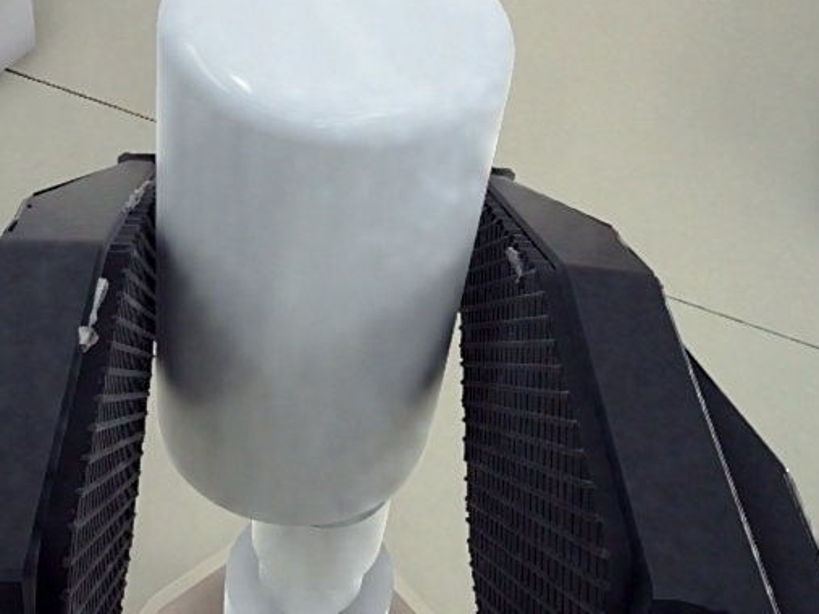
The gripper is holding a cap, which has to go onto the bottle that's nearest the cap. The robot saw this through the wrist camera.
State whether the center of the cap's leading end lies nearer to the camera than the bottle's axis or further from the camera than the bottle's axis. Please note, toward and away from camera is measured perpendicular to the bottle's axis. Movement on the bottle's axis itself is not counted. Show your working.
Bottom at (295,409), bottle at (327,461)
Gap along the axis ≈ 17.6 mm
Pushed straight on, it lands at (283,514)
Its miss has a component of 58.0 px nearer to the camera
Scale that way ≈ 8.67 px/mm
Offset = 58.0 / 8.67 = 6.7 mm
=> nearer
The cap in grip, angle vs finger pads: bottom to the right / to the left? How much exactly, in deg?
1° right
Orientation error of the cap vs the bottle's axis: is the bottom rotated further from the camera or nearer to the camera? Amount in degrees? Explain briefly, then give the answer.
Bottom at (295,409)
30 mm back along its center line: (324,151)
If it were straight, that would be at (323,158)
The difference has a component of 7.0 px further from the camera
At about 9.6 px/mm, that's 7.0 / 9.6 = 0.7 mm
Its rear end leans asin(0.7 / 30) = 1° that way, so its bottom points nearer to the camera
=> 1° nearer
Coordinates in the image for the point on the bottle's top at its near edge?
(320,523)
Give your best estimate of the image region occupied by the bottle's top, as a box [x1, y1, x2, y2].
[256, 403, 397, 524]
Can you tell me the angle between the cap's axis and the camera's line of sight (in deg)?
37
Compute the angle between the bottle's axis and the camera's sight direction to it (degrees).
33
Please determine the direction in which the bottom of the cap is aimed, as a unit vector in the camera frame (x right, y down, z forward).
[-0.12, 0.71, 0.69]
